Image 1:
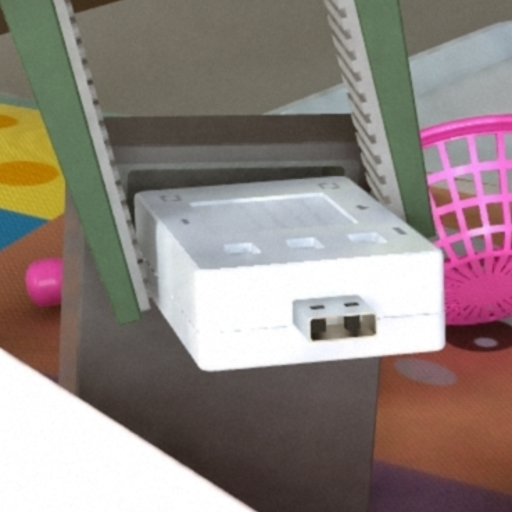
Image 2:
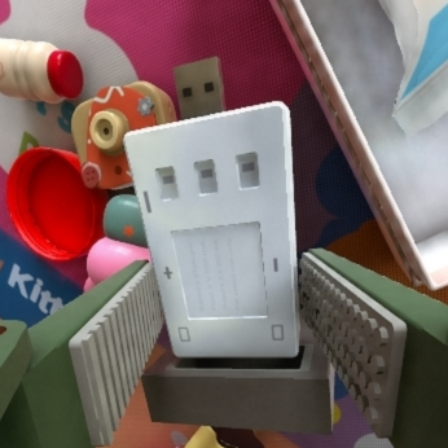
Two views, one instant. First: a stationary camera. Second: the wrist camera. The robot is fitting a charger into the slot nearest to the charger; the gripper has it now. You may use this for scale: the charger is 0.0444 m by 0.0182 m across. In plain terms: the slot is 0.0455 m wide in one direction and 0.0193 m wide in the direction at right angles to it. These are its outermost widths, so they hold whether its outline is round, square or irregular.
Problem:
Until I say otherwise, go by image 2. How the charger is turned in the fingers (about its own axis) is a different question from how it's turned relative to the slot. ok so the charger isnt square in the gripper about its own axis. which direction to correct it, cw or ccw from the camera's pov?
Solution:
ccw
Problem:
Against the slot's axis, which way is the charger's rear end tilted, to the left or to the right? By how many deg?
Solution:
0 degrees
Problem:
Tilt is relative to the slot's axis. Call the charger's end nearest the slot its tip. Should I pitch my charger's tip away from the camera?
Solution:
No.
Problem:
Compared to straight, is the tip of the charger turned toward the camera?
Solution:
No
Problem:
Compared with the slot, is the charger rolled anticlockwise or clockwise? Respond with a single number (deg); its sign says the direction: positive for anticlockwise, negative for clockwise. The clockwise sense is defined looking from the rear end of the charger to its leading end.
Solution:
+4
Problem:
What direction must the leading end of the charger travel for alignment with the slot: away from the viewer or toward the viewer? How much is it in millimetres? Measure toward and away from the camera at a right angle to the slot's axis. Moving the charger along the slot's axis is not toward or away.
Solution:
toward, 2 mm
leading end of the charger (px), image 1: (242, 226)
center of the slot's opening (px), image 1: (235, 212)
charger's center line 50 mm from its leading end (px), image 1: (295, 282)
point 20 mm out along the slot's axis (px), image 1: (258, 245)
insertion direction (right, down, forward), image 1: [-0.21, -0.32, 0.92]
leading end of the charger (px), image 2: (237, 345)
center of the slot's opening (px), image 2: (239, 356)
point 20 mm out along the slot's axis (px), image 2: (231, 304)
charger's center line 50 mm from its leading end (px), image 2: (217, 204)
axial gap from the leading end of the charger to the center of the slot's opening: 4 mm
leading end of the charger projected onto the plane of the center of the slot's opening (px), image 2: (238, 354)
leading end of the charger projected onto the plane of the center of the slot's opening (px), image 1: (237, 220)
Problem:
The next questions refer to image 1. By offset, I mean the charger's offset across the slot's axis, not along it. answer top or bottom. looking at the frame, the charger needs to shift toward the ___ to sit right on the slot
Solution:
top
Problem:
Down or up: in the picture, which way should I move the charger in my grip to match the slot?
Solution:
up
